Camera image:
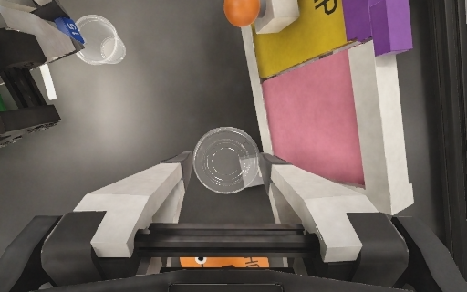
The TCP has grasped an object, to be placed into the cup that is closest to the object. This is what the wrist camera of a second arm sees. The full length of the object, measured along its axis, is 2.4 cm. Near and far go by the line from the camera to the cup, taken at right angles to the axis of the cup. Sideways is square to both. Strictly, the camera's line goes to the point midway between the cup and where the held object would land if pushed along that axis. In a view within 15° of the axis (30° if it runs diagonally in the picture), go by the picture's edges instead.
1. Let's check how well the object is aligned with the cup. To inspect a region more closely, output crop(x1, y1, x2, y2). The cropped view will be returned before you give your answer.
crop(40, 0, 150, 110)
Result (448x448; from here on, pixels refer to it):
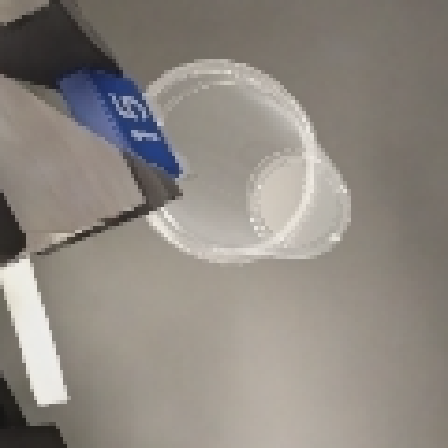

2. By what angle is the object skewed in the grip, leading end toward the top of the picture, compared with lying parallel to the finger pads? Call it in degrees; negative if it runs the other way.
3

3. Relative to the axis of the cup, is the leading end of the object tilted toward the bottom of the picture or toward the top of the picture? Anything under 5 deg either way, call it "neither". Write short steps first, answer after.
Leading end at (178, 141)
20 mm back along its center line: (109, 127)
If it were straight, that would be at (115, 107)
The difference has a component of 20.5 px toward the bottom of the picture
At about 5.06 px/mm, that's 20.5 / 5.06 = 4.1 mm
Its rear end leans asin(4.1 / 20) = 12° that way, so its leading end points toward the top of the picture
Answer: Up

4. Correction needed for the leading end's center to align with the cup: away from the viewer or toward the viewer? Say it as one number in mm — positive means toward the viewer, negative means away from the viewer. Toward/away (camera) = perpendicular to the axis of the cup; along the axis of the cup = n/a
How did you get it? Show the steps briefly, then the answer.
Leading end at (178, 141), cup at (220, 161)
Gap along the axis ≈ 3.2 mm
Pushed straight in, it lands at (187, 146)
Its miss has a component of 36.2 px away from the viewer
Scale that way ≈ 4.72 px/mm
Offset = 36.2 / 4.72 = 7.7 mm
Answer: 7.7

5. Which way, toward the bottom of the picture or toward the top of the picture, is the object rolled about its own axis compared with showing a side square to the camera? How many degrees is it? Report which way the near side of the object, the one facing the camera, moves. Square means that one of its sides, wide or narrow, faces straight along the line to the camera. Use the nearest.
Up, 32 deg

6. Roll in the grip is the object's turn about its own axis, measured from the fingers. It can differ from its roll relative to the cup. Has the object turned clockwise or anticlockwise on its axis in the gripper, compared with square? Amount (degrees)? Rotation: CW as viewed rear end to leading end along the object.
Anticlockwise, 1 deg
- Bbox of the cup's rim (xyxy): [135, 73, 304, 248]
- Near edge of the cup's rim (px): (297, 203)
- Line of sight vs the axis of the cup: 32 deg
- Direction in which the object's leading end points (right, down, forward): [0.08, -0.31, 0.95]
